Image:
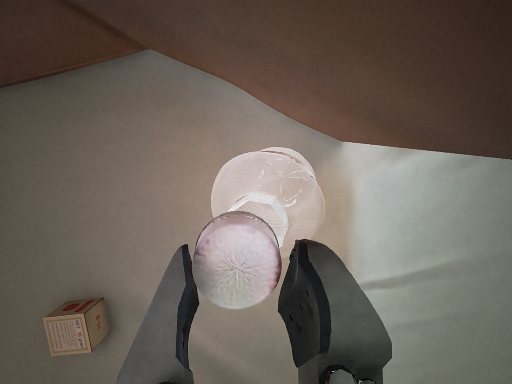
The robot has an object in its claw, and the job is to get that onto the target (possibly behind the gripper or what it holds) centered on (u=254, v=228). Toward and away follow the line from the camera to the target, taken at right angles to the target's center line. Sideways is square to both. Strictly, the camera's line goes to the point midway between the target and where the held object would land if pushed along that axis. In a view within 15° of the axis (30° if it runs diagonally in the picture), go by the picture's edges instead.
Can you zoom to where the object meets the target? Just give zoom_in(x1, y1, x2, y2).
zoom_in(130, 170, 300, 340)
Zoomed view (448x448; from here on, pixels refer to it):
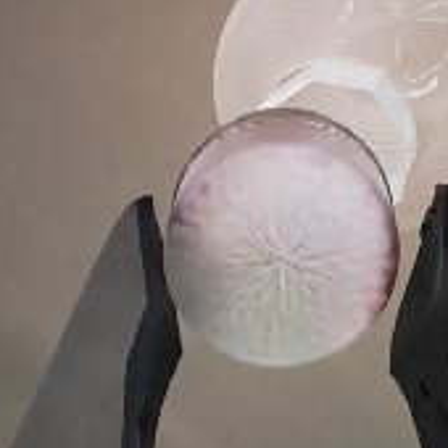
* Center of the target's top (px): (329, 153)
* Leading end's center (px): (283, 216)
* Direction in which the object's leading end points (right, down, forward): [-0.07, -0.11, 0.99]
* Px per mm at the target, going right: 6.2
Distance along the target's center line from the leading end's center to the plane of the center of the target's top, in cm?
Hard to tell when looking along the axis: roughly 0.4 to 2.1 cm. A look from the side would settle it.
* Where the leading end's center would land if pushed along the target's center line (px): (293, 196)
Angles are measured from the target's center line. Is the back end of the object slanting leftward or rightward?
It slants rightward.
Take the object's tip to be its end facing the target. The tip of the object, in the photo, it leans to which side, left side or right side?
left
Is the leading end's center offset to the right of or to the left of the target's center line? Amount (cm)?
0.2 cm left
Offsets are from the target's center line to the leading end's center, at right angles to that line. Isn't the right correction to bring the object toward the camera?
Yes
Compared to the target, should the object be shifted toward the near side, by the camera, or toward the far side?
Toward the near side, 9 mm.
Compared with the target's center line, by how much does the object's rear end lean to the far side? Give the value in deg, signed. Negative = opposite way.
-5
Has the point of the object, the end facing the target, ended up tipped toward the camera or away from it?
Away from it
